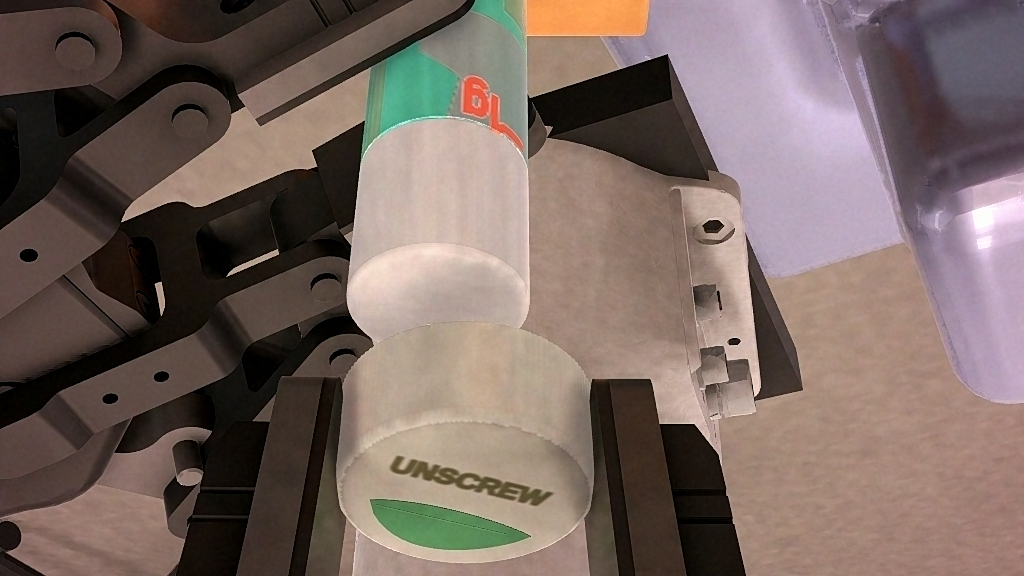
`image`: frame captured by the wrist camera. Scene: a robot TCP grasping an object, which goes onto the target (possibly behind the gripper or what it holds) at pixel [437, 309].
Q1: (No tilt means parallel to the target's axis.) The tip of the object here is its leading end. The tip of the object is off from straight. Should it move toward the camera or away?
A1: toward
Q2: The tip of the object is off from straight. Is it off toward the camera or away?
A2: away
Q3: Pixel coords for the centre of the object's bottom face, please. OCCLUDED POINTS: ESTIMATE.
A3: (466, 404)
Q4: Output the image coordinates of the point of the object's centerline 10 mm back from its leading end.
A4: (465, 470)
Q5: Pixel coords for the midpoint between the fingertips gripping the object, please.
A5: (465, 469)
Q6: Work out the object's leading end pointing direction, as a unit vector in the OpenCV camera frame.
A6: [-0.01, -0.72, 0.69]
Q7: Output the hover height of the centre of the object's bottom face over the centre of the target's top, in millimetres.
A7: 14.9 mm
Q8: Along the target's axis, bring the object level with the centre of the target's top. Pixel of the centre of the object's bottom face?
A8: (470, 310)
